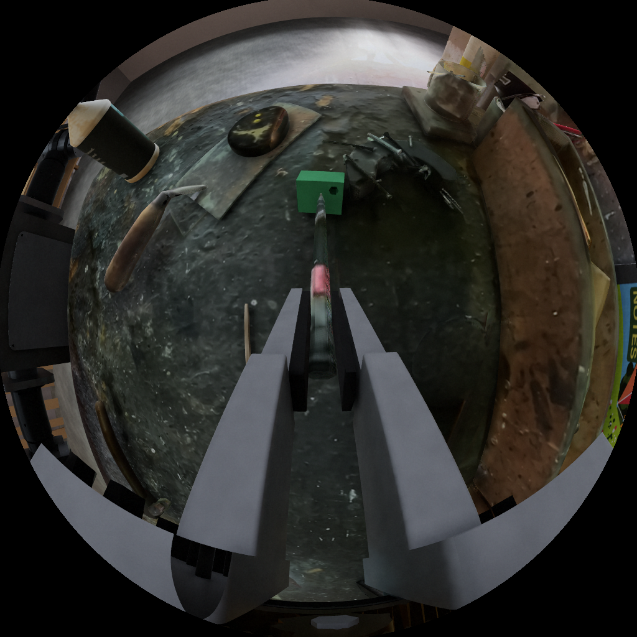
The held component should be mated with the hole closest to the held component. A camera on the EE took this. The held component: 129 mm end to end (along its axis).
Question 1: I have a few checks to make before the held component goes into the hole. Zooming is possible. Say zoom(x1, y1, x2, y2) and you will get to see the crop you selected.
zoom(270, 150, 370, 250)
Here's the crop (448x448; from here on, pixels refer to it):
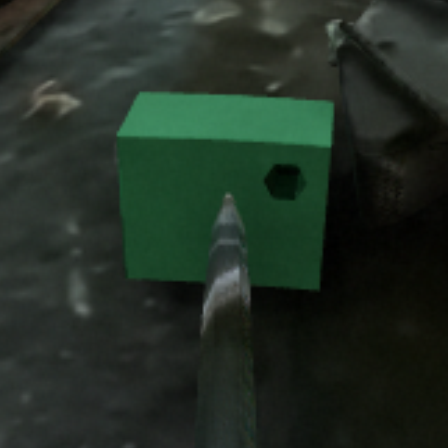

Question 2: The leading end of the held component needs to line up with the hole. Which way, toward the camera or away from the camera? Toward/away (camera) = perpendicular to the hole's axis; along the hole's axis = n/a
Away

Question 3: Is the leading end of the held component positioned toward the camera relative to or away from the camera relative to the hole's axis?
Toward

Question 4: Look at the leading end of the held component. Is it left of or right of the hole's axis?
Left

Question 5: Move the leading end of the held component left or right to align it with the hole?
Right

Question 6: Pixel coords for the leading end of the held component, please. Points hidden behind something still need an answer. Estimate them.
(228, 196)

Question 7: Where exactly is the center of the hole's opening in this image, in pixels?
(285, 182)

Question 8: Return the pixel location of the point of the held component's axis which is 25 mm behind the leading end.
(228, 270)

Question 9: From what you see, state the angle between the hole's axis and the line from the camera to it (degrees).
24.5

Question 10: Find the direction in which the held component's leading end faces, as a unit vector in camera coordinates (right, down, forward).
[0.01, -0.85, 0.53]

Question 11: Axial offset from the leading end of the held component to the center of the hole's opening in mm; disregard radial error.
16.2 mm

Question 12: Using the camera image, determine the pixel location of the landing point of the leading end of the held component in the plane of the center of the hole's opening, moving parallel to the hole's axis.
(237, 159)

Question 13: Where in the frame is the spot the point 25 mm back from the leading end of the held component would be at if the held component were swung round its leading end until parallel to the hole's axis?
(211, 268)
